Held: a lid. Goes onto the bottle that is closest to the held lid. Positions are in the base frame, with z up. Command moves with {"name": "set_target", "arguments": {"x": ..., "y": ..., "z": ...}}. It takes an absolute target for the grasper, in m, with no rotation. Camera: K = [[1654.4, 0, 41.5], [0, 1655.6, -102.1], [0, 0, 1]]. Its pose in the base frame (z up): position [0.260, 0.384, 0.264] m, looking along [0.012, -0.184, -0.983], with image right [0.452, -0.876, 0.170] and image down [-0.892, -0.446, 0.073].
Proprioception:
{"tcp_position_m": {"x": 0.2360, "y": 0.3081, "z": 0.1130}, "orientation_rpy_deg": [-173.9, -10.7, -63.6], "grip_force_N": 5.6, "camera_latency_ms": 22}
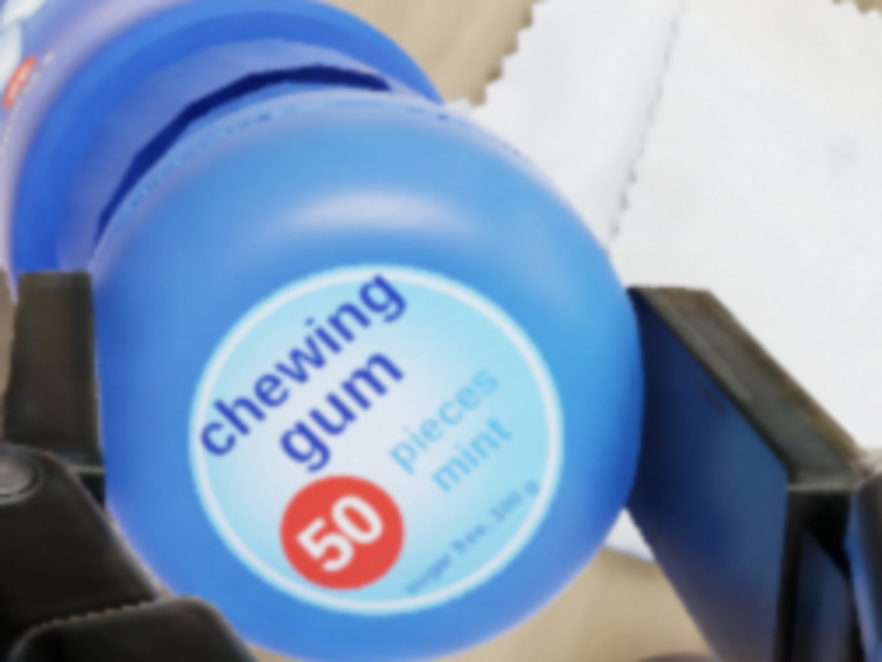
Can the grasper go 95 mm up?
{"name": "set_target", "arguments": {"x": 0.2360, "y": 0.3081, "z": 0.2080}}
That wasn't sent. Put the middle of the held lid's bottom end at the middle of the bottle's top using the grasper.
{"name": "set_target", "arguments": {"x": 0.2396, "y": 0.3114, "z": 0.1064}}
